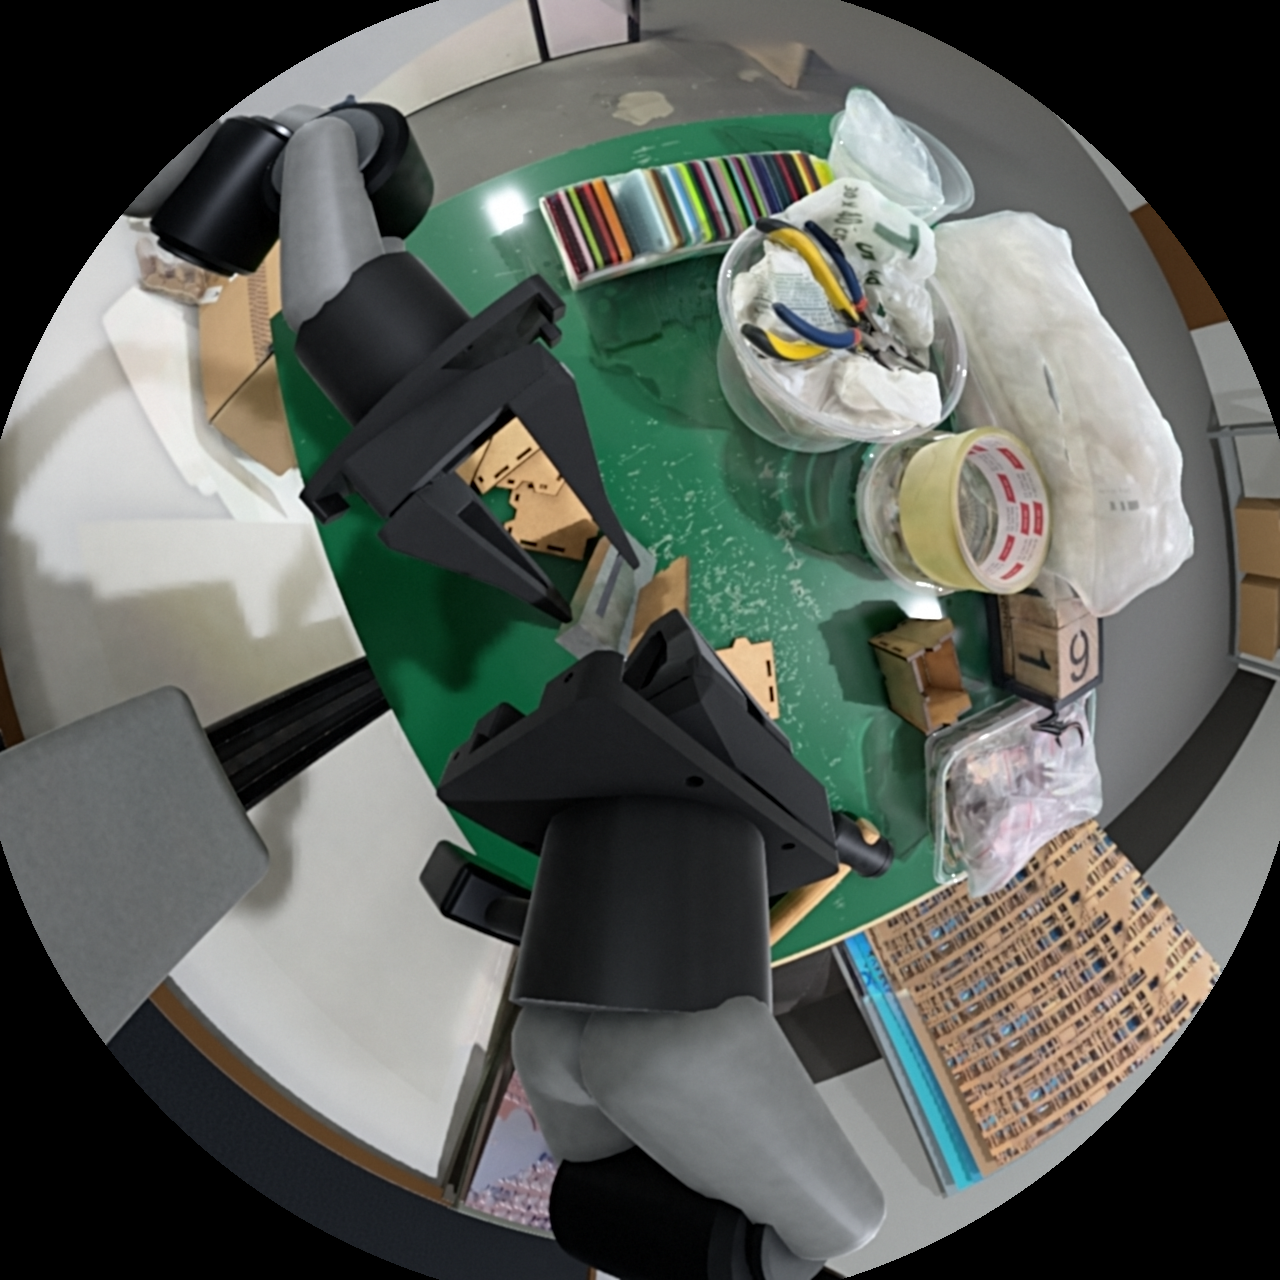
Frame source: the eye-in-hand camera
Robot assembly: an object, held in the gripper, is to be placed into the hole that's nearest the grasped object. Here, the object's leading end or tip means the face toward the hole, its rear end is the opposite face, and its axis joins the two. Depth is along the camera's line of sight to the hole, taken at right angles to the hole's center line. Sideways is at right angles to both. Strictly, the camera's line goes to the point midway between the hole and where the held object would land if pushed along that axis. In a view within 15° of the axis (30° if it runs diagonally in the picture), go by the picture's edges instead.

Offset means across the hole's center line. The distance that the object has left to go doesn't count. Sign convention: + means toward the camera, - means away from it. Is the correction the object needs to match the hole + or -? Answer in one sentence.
The correction is -.
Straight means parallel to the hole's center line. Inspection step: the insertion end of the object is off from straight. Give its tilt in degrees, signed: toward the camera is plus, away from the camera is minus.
5°
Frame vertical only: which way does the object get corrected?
Toward the top
